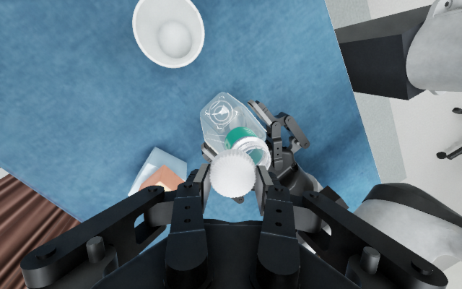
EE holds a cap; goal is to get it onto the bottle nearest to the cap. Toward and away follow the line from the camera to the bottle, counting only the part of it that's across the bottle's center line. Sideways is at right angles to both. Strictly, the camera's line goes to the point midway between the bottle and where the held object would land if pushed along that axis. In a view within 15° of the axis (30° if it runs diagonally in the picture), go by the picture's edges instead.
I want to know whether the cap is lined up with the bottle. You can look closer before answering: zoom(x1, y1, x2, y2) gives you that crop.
zoom(180, 100, 300, 220)
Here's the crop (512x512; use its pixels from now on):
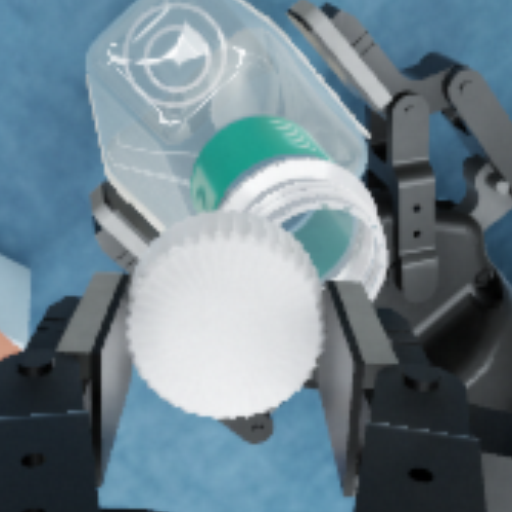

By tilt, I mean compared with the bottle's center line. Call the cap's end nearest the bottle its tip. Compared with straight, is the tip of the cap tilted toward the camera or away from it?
The tip is tilted 11° away from the camera.

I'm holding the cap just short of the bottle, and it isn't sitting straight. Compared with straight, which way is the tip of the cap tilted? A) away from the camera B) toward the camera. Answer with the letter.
A

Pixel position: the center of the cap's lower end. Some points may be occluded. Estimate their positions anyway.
(225, 299)

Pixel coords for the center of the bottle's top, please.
(317, 270)

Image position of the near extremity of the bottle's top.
(287, 210)

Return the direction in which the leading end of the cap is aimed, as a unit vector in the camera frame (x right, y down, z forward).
[0.02, -0.27, 0.96]

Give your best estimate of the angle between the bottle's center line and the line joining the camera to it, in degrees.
33°

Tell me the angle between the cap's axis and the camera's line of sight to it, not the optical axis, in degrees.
23°

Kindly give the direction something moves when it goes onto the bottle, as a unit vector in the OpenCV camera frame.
[-0.19, -0.37, 0.91]

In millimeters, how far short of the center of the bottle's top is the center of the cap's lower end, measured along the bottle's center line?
6.0 mm

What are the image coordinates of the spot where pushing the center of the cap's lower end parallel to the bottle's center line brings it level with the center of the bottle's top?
(219, 284)

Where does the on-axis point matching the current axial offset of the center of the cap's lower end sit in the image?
(326, 284)
